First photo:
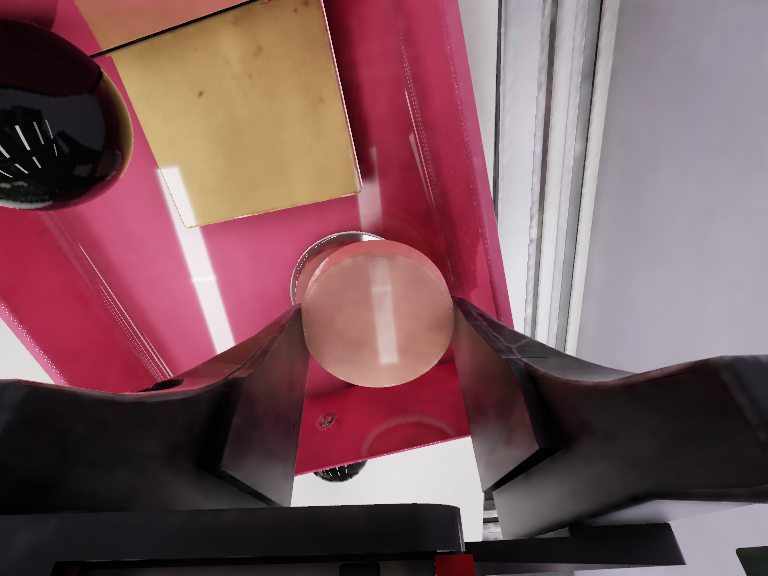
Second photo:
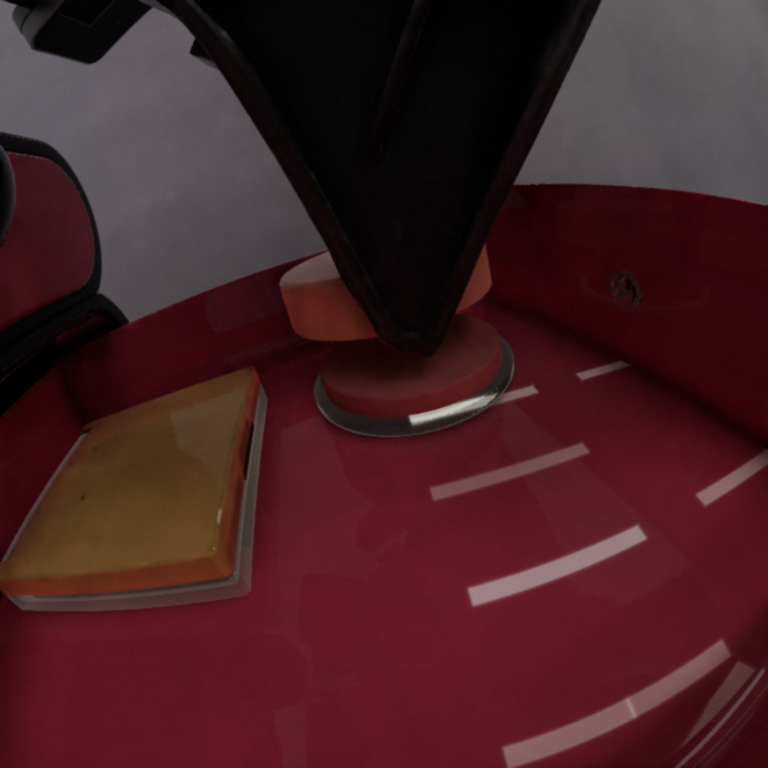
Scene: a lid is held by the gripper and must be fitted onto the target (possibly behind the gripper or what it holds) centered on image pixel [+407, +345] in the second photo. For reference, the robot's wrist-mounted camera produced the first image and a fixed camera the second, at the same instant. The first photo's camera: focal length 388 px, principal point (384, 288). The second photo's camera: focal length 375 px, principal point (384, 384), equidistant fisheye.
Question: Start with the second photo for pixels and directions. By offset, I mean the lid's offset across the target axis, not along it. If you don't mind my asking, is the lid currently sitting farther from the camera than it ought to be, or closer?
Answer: farther
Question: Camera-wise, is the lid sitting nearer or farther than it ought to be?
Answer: farther
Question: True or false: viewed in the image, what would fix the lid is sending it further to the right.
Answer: True
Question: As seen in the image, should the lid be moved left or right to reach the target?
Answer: Right
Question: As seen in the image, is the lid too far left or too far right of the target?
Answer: Too far left
